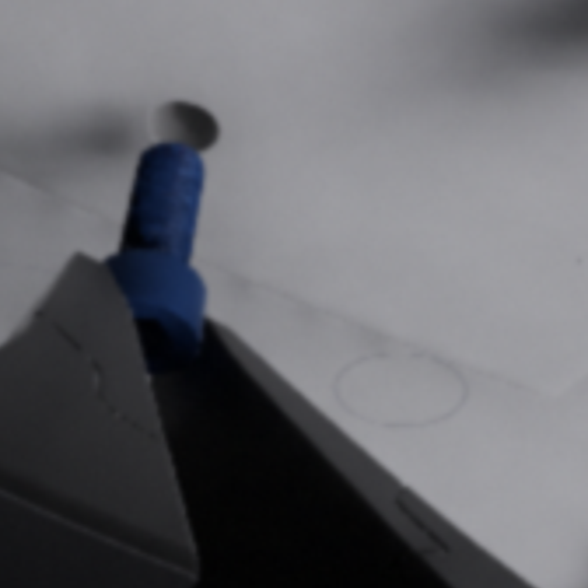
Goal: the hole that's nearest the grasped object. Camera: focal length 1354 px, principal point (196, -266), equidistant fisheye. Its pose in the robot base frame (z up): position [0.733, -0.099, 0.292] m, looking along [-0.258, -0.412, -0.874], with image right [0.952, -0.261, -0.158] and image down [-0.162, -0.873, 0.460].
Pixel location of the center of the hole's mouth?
(182, 128)
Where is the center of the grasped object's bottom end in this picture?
(172, 166)
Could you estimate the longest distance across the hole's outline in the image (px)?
70
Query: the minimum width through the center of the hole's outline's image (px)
49
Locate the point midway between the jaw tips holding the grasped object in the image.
(142, 316)
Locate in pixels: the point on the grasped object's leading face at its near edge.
(177, 142)
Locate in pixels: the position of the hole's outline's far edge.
(177, 151)
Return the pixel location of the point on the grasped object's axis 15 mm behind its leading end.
(155, 254)
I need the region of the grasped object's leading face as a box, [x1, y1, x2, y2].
[138, 141, 205, 190]
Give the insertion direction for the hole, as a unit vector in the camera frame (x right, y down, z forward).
[0.16, -0.46, 0.87]
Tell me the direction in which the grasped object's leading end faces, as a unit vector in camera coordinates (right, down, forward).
[0.11, -0.41, 0.90]
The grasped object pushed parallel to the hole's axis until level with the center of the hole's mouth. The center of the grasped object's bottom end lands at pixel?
(184, 114)
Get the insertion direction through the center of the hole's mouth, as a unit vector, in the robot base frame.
[0.00, 0.00, -1.00]
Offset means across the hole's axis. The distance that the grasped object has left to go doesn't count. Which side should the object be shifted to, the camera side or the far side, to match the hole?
The far side, 2 mm.
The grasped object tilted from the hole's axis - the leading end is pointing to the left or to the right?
left
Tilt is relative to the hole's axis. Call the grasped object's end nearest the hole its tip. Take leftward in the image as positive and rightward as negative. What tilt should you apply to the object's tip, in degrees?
-2.1°
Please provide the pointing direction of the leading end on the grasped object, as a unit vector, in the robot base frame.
[-0.06, -0.04, -1.00]
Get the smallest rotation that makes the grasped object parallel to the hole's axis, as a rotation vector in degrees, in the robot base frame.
[2, -4, 0]
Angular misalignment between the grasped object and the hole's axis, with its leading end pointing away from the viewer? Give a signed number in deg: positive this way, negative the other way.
3.7
